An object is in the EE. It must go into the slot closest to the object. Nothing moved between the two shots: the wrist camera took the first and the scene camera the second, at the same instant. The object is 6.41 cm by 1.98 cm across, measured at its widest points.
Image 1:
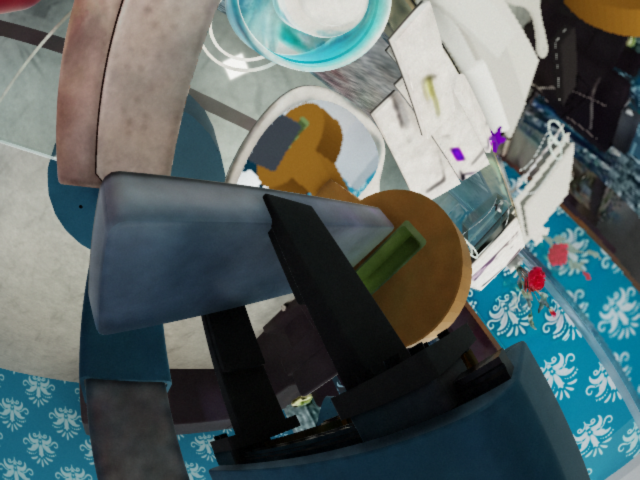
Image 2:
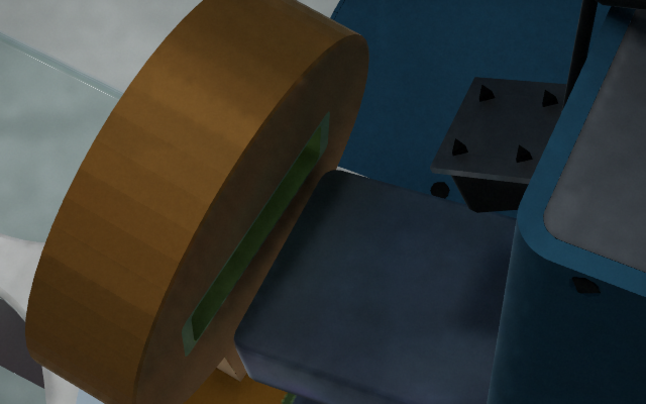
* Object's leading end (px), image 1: [358, 245]
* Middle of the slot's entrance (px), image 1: [380, 266]
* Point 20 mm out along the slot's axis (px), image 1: [365, 261]
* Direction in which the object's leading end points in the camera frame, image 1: [0.58, -0.03, 0.82]
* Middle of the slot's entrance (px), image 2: [258, 233]
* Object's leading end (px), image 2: [284, 270]
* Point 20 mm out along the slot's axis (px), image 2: [320, 268]
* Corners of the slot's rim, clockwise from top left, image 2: [321, 123], [319, 157], [194, 343], [190, 316]
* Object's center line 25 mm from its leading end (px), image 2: [362, 293]
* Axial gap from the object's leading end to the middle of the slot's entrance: 7.6 mm
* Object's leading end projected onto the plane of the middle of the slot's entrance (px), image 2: [261, 257]
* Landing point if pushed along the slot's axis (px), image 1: [364, 248]
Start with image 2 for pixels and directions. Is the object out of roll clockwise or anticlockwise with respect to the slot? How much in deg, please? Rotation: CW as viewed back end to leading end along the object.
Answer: 5° clockwise
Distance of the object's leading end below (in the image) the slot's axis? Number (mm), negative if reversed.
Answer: 5.3
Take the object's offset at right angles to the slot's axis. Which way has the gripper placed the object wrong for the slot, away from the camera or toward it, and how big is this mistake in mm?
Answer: Away from the camera, 20.7 mm.
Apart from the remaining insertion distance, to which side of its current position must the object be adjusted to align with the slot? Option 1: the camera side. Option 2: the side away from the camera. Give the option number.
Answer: 1
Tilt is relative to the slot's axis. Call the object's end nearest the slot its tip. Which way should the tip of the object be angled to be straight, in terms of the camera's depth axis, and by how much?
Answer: Toward the camera, 14°
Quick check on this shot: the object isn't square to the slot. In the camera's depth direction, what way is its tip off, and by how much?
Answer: Away from the camera, 14°
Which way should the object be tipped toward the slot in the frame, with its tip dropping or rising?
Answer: rising
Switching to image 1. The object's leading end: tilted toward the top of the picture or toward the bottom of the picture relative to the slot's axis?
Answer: Up
